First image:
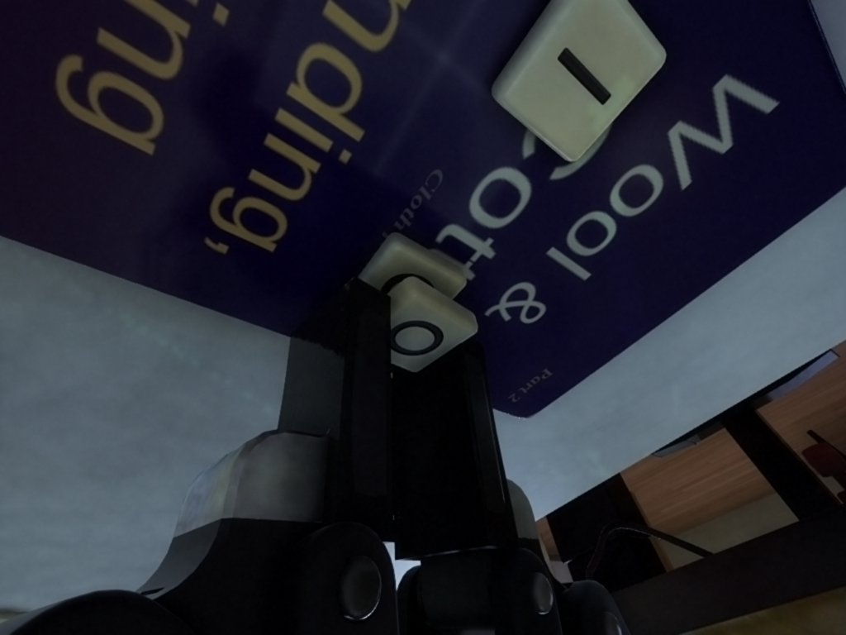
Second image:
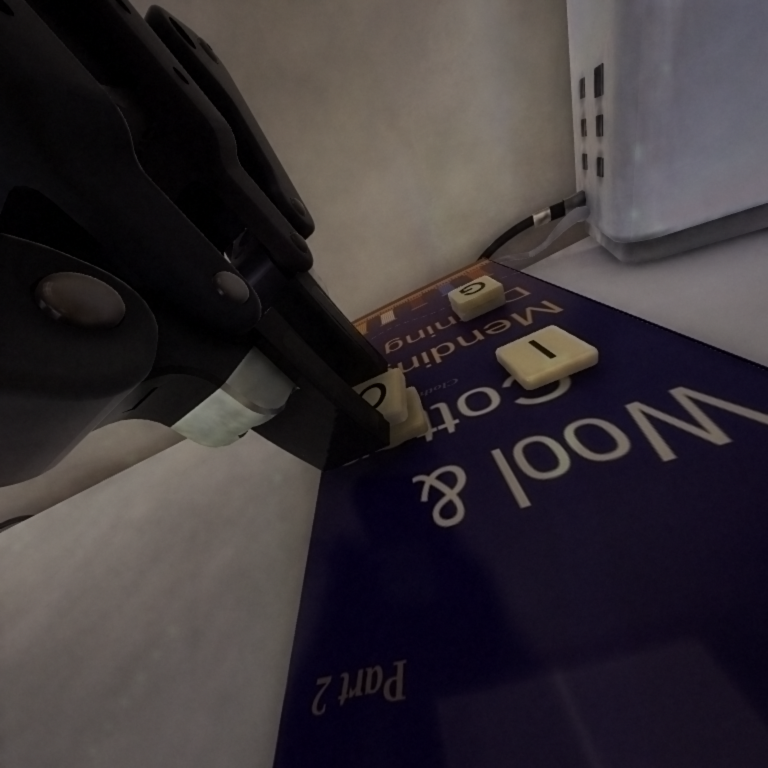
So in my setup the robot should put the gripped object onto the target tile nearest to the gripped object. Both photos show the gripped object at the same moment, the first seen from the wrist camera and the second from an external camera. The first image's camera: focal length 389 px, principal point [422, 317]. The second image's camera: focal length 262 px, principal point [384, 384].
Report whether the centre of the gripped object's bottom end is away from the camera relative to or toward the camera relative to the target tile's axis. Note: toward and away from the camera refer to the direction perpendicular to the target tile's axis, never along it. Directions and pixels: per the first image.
away

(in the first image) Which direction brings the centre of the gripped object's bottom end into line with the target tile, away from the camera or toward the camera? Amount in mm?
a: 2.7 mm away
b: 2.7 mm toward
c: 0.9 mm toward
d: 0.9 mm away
b

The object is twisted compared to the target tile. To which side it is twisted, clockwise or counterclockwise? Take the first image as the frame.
Clockwise

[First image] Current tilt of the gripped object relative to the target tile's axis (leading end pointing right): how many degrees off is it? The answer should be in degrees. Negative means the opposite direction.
1

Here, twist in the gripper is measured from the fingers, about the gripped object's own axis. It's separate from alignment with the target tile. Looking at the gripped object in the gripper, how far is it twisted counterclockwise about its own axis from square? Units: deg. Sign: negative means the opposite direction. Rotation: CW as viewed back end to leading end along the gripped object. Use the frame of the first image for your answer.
0

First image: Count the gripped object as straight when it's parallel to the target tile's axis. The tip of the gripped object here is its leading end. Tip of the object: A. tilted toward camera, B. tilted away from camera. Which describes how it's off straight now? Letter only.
A

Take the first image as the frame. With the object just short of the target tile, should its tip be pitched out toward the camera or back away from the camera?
Back away from the camera
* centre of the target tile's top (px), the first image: [407, 295]
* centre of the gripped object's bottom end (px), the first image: [412, 321]
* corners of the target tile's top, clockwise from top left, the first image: [394, 240], [471, 282], [417, 339], [342, 309]
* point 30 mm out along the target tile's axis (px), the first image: [429, 420]
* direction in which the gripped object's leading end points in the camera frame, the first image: [-0.13, -0.75, 0.64]
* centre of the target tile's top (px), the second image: [390, 412]
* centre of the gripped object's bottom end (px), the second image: [378, 406]
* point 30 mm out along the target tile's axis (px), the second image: [342, 332]
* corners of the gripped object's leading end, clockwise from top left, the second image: [354, 396], [405, 374], [408, 420], [348, 442]
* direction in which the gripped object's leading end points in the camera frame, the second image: [0.50, 0.66, 0.55]
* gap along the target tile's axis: 5.2 mm
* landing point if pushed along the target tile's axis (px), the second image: [385, 418]
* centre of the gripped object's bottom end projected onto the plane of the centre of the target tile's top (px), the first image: [409, 305]
